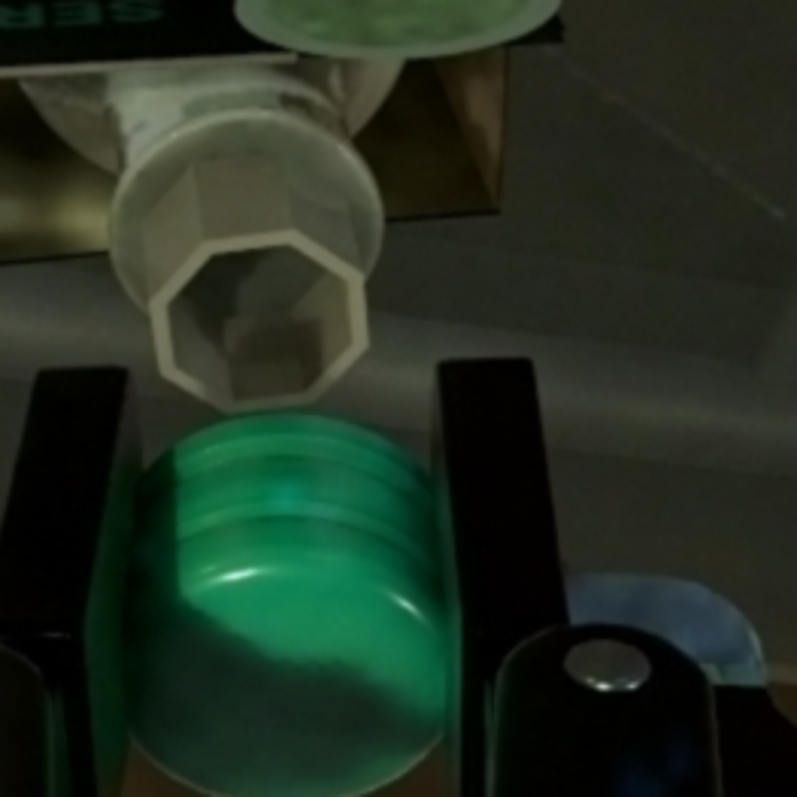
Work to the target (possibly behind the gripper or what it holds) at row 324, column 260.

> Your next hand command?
Swing the gripped component's tail end 6 degrees to the right, pivoting on its leading end. Shift the gripped component 3 mm away from the viewer. Then slide it straight on.
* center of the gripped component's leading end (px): (284, 542)
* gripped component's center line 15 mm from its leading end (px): (284, 681)
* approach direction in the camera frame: [-0.09, -0.66, 0.75]
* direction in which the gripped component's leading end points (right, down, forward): [0.01, -0.66, 0.75]
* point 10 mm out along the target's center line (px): (270, 392)
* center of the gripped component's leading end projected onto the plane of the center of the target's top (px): (247, 297)
